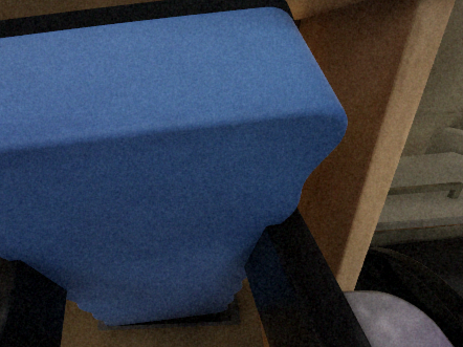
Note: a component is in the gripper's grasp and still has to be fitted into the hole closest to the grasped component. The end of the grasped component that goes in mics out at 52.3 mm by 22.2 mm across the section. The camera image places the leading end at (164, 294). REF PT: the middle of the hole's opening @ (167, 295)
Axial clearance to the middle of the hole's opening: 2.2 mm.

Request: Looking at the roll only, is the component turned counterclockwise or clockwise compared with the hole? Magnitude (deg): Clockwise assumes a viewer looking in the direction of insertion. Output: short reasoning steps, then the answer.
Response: Across its leading end, its midline runs from (111, 301) to (217, 287)
Matched to the hole, that would run from (111, 297) to (218, 291)
So it's rolled about 4° counterclockwise
So: Counterclockwise, 4°

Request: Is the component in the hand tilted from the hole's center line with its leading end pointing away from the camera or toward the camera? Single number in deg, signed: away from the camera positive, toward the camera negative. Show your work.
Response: If it were straight, the component would be seen about 17° from end-on
It's seen about 15° from end-on
Its rear end leans 17 - 15 = 2° toward the camera, so its leading end points away from the camera
So: 2

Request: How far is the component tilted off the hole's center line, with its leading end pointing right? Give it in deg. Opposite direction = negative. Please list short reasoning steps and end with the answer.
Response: Leading end at (164, 294)
50 mm back along its center line: (153, 250)
If it were straight, that would be at (157, 243)
The difference has a component of 4.3 px left
At about 3.45 px/mm, that's 4.3 / 3.45 = 1.2 mm
Its rear end leans asin(1.2 / 50) = 1° that way, so its leading end points right
So: 1

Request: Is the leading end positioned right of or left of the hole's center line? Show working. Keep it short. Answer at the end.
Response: Leading end at (164, 294), hole at (167, 295)
Gap along the axis ≈ 2.2 mm
Pushed straight in, it lands at (164, 295)
Its miss has a component of 3.3 px left
Scale that way ≈ 2.2 px/mm
Offset = 3.3 / 2.2 = 1.5 mm
So: Left

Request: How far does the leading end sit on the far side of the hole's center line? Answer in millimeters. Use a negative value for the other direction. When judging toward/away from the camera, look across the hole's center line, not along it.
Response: -0.2

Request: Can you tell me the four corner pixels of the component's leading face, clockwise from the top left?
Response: (110, 277), (212, 264), (222, 312), (111, 326)
